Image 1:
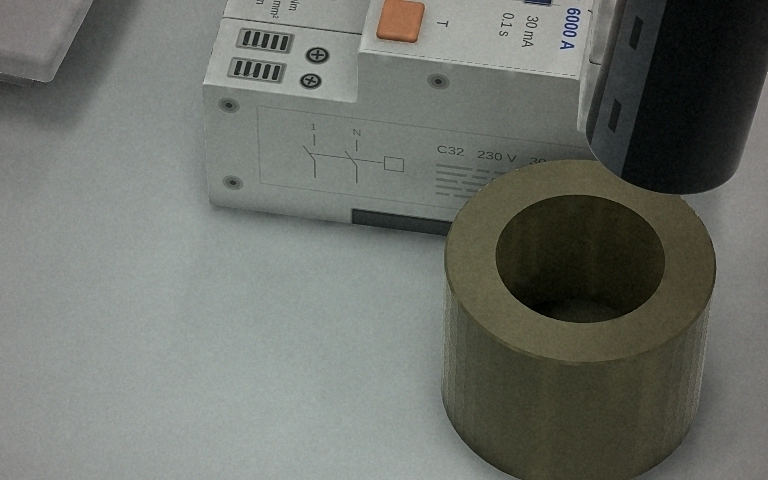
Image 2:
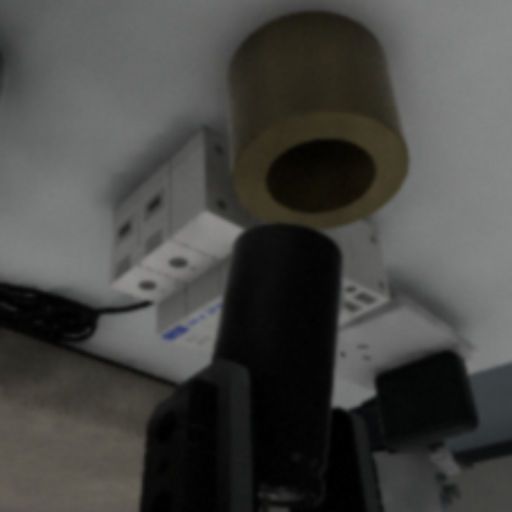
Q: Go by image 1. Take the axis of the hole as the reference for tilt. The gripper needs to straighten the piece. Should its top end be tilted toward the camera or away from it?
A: toward
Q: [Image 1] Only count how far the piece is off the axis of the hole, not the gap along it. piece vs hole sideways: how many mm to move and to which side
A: 13.6 mm, left
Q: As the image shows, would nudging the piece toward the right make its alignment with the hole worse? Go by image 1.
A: Yes
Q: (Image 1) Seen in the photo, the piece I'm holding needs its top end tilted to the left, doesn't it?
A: Yes
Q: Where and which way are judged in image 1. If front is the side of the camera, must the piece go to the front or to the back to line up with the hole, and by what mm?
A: To the front, 3.4 mm.
